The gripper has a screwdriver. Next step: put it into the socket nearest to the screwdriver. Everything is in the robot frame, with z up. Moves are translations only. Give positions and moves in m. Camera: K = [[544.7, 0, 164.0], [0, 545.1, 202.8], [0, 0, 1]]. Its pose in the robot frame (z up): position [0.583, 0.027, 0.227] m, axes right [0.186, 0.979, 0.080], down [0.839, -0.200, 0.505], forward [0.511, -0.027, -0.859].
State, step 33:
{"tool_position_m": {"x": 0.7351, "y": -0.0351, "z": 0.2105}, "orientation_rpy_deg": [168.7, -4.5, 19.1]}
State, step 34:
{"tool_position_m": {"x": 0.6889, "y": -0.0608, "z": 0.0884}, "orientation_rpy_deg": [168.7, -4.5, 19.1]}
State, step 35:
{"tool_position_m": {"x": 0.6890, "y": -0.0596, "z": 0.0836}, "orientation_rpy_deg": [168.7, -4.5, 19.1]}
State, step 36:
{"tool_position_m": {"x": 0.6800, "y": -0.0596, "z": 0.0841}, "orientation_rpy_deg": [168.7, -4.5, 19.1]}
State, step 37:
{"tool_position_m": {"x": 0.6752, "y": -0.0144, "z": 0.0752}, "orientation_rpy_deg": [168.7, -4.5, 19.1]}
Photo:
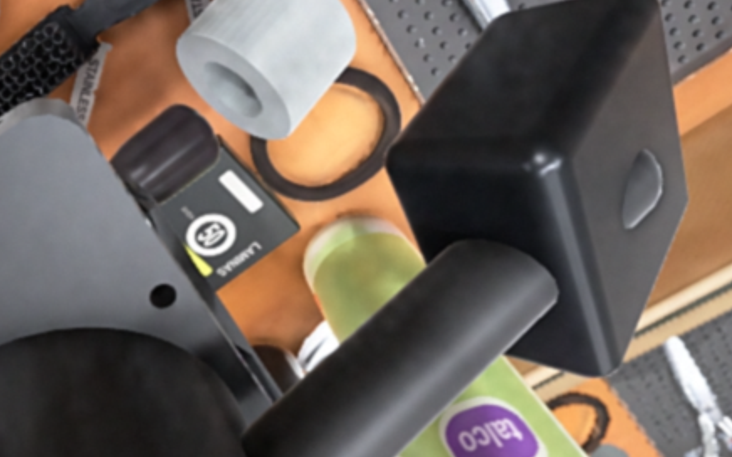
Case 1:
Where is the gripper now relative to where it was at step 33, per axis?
{"x": -0.0599, "y": 0.0207, "z": -0.1353}

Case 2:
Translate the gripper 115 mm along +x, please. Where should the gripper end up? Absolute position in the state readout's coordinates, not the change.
{"x": 0.7902, "y": -0.0144, "z": 0.0752}
